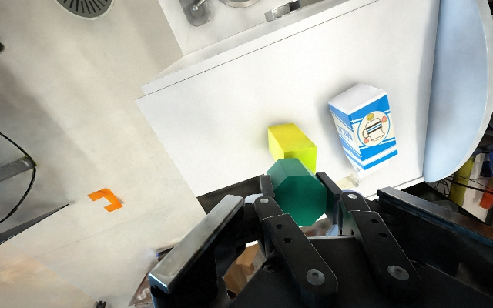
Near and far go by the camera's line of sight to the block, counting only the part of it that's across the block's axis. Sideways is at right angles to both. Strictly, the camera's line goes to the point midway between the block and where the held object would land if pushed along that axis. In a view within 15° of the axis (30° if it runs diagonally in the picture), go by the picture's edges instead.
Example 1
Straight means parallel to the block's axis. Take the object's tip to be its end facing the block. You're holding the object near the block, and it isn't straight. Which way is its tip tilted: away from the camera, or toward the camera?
away
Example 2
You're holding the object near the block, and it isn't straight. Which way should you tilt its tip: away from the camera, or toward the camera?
toward
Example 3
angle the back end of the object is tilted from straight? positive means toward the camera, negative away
+15.3°
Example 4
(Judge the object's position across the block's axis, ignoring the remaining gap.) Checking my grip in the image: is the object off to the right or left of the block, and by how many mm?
Left, 16.0 mm
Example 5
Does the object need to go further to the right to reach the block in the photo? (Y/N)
Y
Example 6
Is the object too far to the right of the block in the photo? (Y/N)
N
